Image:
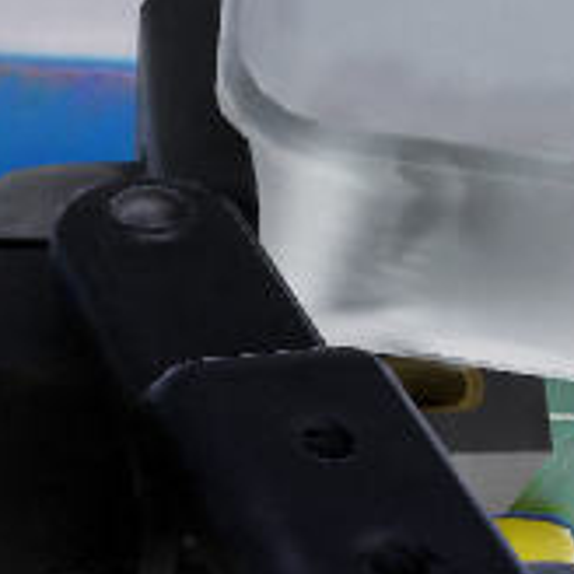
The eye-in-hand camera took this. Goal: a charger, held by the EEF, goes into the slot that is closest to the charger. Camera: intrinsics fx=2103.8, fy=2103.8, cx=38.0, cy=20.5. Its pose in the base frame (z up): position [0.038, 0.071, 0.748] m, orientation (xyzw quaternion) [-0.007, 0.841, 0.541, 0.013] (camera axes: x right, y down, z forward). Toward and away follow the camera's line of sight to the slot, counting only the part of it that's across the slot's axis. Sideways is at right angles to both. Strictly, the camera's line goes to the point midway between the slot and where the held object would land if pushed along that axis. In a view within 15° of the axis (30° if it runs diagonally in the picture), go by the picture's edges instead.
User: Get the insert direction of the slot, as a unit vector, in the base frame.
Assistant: [-0.04, 1.00, 0.00]
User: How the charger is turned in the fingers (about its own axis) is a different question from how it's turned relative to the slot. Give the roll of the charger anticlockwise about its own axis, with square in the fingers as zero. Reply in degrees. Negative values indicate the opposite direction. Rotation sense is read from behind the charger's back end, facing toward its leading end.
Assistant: -5
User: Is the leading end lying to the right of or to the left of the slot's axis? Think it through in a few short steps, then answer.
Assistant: Leading end at (362, 349), slot at (355, 386)
Gap along the axis ≈ 14.8 mm
Pushed straight in, it lands at (349, 386)
Its miss has a component of 6.4 px to the left
Scale that way ≈ 9.44 px/mm
Offset = 6.4 / 9.44 = 0.7 mm
So: left
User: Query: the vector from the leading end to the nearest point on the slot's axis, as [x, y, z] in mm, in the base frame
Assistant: [-0.7, 0.0, 0.0]
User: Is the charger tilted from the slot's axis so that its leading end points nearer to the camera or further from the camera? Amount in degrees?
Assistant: 3° nearer
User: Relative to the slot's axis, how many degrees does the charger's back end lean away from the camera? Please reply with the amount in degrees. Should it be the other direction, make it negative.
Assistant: 3
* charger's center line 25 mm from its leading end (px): (400, 263)
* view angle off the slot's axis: 16°
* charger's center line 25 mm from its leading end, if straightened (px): (390, 274)
